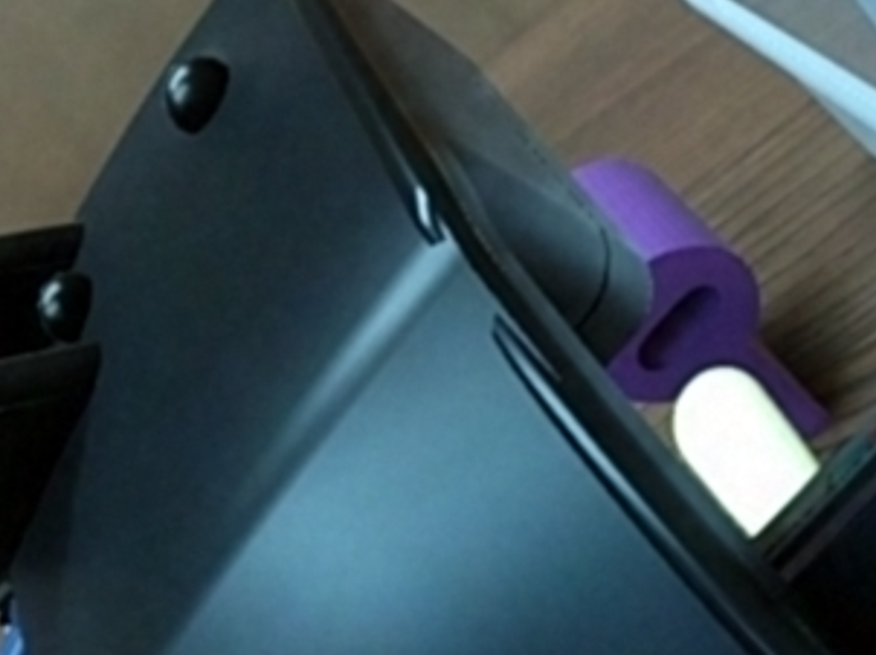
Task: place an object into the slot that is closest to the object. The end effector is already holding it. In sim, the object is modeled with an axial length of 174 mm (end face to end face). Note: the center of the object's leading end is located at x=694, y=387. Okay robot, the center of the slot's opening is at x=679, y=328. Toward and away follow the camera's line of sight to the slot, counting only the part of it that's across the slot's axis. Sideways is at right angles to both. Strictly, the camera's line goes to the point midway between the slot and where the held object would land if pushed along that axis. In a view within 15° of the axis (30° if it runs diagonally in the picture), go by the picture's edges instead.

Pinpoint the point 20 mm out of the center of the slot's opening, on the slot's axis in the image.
x=715, y=374
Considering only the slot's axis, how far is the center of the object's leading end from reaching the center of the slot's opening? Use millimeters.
22 mm
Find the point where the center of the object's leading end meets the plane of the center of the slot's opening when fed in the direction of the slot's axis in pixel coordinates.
x=657, y=337
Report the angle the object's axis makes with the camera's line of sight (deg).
46
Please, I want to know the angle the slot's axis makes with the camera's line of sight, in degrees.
41
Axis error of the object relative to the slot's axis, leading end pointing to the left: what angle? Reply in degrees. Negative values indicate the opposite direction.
1
